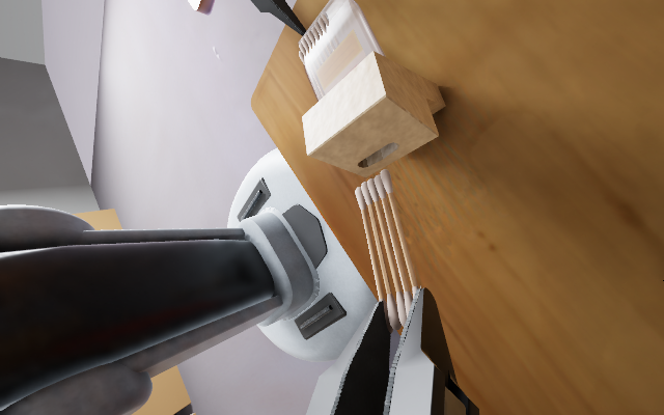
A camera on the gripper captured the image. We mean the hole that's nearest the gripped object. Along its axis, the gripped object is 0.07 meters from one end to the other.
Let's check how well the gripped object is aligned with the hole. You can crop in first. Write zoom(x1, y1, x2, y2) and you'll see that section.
zoom(260, 120, 490, 350)
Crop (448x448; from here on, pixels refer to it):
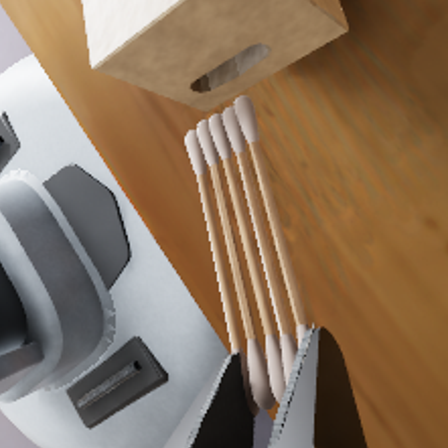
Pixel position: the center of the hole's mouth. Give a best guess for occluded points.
(230, 70)
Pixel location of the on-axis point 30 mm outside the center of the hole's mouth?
(256, 174)
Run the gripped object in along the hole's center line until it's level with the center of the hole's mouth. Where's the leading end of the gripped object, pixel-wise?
(207, 70)
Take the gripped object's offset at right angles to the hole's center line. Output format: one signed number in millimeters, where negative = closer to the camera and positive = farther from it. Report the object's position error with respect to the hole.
-3
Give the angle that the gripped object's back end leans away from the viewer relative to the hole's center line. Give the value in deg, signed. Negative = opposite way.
-7
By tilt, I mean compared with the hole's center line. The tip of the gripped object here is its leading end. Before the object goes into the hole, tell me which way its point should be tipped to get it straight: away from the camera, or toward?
Toward
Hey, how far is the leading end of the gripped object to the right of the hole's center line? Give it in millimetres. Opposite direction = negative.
-6
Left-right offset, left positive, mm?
6 mm
